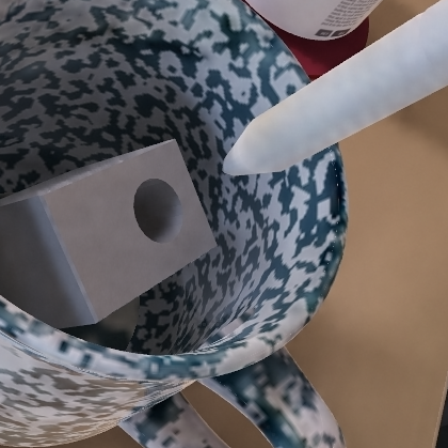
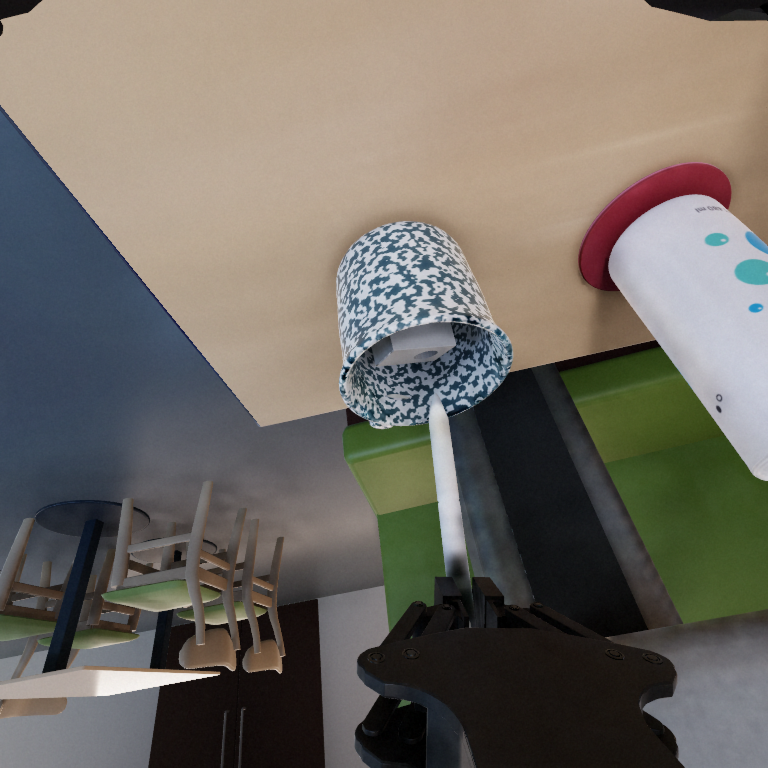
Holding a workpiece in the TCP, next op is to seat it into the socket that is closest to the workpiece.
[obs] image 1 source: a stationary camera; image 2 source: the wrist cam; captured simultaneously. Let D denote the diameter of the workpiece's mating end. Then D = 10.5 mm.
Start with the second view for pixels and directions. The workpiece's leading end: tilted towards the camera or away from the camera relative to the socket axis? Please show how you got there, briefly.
If it were straight, the workpiece would be seen about 80° from end-on
It's seen about 64° from end-on
Its back end leans 80 - 64 = 16° towards the camera, so its leading end points away from the camera
Final answer: Away

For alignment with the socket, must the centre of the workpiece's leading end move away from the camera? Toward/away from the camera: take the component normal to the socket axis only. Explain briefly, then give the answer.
The second view: leading end at (435, 393), socket at (425, 355)
The first view: leading end at (225, 169), socket at (159, 210)
Let g be the gap along the axis, d the offset away from the second view's camera, and s the offset to the right in the second view
s ≈ 0.0 mm
In the second view it looks 21.8 mm out along the axis: 0.97 g + 0.26 d = 21.8
In the first view it looks -4.7 mm across the axis (down is positive): 0.75 d - 0.66 s = -4.7
Solving: g = 24.2 mm, d = -6.3 mm
Final answer: Yes

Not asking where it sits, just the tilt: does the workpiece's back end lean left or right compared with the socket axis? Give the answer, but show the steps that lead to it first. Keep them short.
Leading end at (435, 393)
50 mm back along its center line: (446, 482)
If it were straight, that would be at (457, 483)
The difference has a component of 10.3 px left
At about 1.96 px/mm, that's 10.3 / 1.96 = 5.3 mm
Its back end leans asin(5.3 / 50) = 6° that way, so its leading end points right
Final answer: Left
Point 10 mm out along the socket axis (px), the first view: (192, 202)
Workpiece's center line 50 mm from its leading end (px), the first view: (398, 70)
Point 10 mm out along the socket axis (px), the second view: (429, 371)
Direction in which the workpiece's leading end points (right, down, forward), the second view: [-0.05, -0.88, 0.47]
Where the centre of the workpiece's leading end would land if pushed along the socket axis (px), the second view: (424, 352)
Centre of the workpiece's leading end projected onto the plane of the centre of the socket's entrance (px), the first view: (139, 192)

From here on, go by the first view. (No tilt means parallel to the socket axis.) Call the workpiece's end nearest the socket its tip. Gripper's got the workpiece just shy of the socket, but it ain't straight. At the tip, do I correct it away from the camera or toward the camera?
Toward

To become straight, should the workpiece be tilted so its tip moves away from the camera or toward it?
It should be tilted so its tip moves toward the camera.
